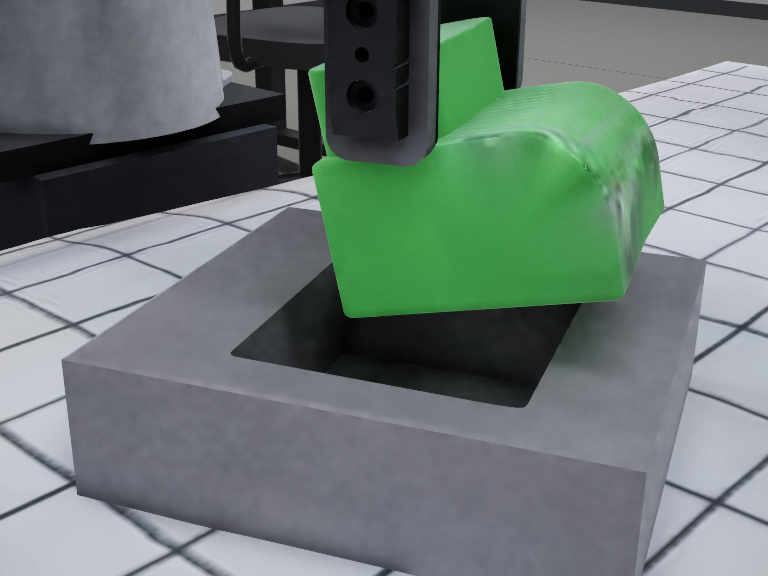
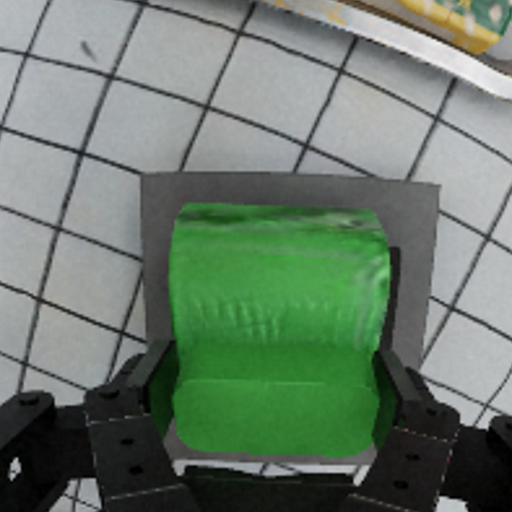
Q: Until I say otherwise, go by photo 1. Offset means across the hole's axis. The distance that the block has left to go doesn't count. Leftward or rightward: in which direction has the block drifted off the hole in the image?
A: Rightward
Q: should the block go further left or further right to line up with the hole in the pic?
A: further left
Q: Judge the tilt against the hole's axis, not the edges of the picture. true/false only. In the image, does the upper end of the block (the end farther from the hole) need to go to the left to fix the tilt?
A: false
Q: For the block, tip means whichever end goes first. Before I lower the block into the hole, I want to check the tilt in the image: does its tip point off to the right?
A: Yes
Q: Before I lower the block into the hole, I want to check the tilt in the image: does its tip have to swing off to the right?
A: No
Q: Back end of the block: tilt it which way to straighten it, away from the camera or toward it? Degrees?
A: Toward the camera, 4°
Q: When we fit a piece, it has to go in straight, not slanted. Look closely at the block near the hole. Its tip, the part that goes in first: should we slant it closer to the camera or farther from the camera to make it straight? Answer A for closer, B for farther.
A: B
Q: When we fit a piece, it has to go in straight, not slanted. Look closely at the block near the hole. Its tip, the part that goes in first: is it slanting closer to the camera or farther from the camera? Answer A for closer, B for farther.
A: A
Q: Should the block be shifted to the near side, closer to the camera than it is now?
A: Yes
